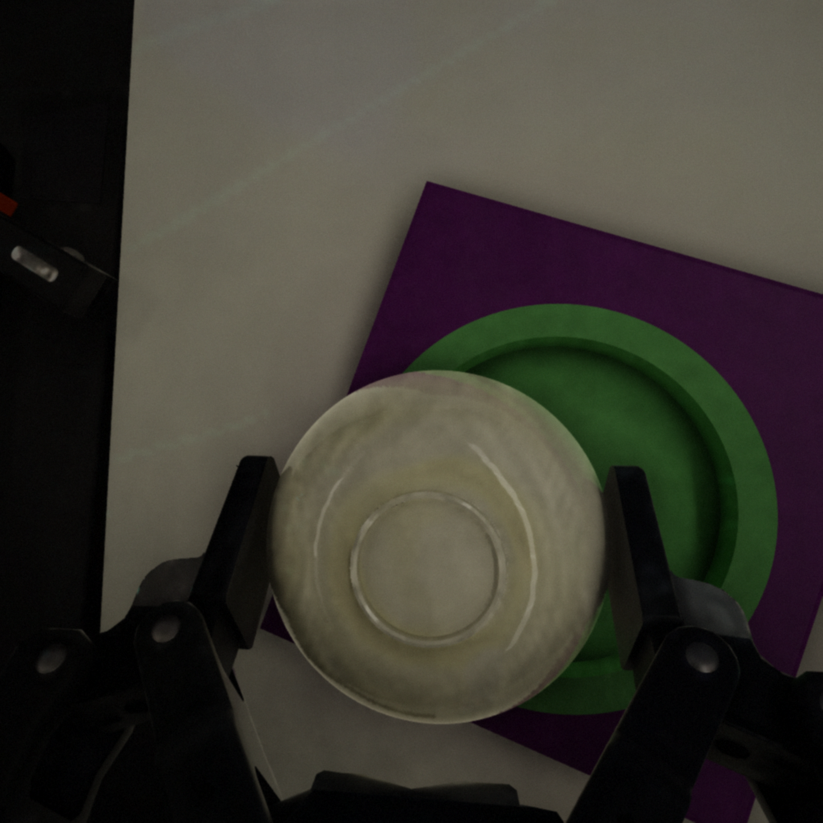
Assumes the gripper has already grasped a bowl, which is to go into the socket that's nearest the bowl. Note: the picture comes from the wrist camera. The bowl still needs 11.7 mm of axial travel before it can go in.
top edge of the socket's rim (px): (551, 334)
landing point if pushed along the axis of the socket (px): (441, 532)
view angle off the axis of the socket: 5°

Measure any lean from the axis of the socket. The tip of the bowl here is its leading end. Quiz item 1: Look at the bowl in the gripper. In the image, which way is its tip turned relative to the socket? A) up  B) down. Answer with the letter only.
A

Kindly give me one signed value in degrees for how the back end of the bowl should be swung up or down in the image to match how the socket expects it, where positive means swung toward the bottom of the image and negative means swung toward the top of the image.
-2°
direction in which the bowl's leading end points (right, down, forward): [0.09, 0.06, 0.99]

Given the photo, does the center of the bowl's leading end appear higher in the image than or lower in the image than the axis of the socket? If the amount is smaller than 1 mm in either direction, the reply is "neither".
lower

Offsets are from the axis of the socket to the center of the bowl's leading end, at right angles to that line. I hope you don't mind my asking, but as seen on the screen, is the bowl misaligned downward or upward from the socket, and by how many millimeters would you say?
Downward, 7.9 mm
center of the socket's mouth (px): (555, 502)
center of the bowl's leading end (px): (436, 537)
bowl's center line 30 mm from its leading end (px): (429, 558)
